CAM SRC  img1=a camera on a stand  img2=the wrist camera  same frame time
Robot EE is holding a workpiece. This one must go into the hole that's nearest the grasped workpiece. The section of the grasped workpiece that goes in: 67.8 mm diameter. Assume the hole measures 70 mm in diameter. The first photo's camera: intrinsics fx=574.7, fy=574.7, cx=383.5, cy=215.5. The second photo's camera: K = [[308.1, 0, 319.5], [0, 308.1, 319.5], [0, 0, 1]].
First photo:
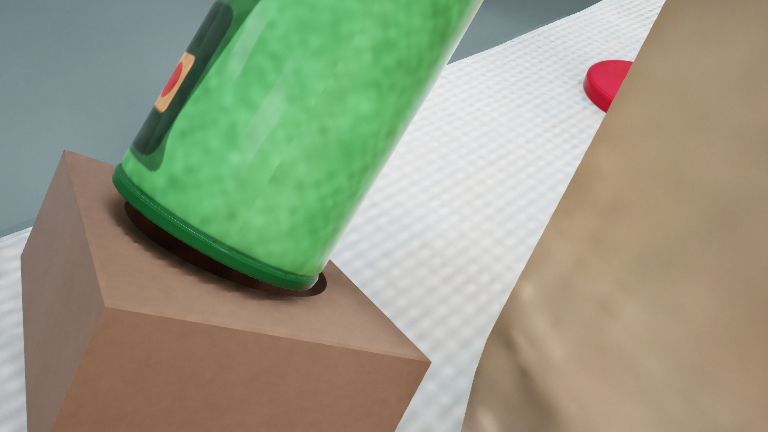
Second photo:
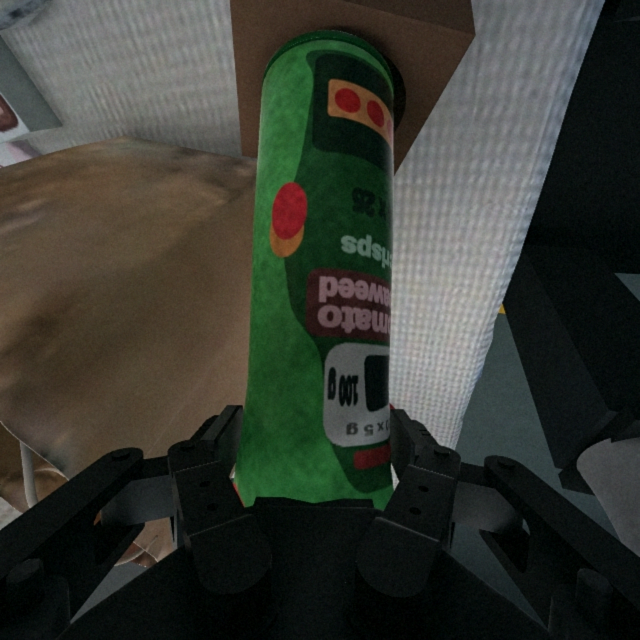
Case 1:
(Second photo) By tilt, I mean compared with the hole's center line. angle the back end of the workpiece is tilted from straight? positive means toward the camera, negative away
-8°
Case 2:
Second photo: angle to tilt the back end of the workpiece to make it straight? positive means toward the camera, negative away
+8°
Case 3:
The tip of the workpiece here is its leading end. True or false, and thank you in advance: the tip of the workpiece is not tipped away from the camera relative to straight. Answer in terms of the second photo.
True
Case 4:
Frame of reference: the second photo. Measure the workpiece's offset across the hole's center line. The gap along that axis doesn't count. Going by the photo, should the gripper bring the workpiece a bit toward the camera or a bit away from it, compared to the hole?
A bit away from the camera, 12.6 mm.
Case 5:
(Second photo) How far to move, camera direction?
12.6 mm away from the camera.
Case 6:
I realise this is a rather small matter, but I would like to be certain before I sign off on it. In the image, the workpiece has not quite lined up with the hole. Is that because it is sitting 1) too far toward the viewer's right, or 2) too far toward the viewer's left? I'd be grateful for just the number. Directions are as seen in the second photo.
2
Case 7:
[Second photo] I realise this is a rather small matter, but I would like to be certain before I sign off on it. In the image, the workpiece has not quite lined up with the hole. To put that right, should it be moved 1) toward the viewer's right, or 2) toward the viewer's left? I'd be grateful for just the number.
1
